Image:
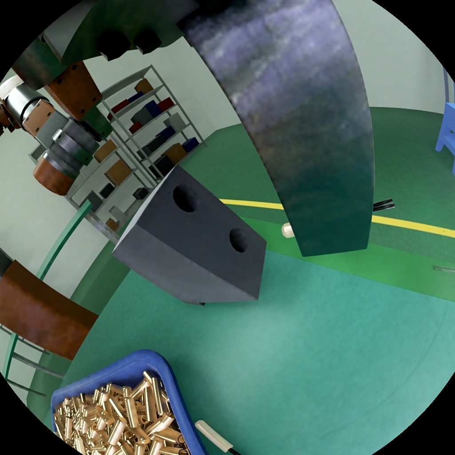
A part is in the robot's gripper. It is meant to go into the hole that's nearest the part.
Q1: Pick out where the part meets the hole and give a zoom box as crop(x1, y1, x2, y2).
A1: crop(220, 210, 320, 310)
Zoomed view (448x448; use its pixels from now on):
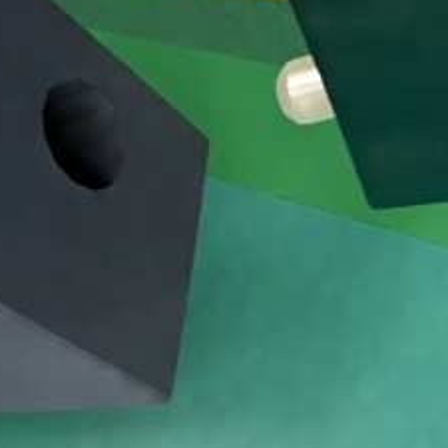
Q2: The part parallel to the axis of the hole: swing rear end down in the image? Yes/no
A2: No
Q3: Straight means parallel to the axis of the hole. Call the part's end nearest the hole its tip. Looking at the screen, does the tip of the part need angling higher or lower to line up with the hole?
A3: Lower
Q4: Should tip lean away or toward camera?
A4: away
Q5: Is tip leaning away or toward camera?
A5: toward
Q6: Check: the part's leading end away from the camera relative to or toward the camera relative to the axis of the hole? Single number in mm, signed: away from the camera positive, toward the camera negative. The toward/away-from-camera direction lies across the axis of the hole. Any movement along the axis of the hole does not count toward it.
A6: 3
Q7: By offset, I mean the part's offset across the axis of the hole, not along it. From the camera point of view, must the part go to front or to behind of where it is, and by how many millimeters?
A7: To front, 3 mm
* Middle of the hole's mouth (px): (85, 132)
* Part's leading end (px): (285, 96)
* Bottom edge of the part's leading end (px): (293, 127)
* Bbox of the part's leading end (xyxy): [271, 65, 298, 127]
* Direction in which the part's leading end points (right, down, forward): [-0.76, 0.24, 0.60]
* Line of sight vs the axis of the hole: 51 degrees
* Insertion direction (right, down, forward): [-0.68, 0.31, 0.66]
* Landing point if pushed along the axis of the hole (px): (114, 155)
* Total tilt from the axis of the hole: 7 degrees
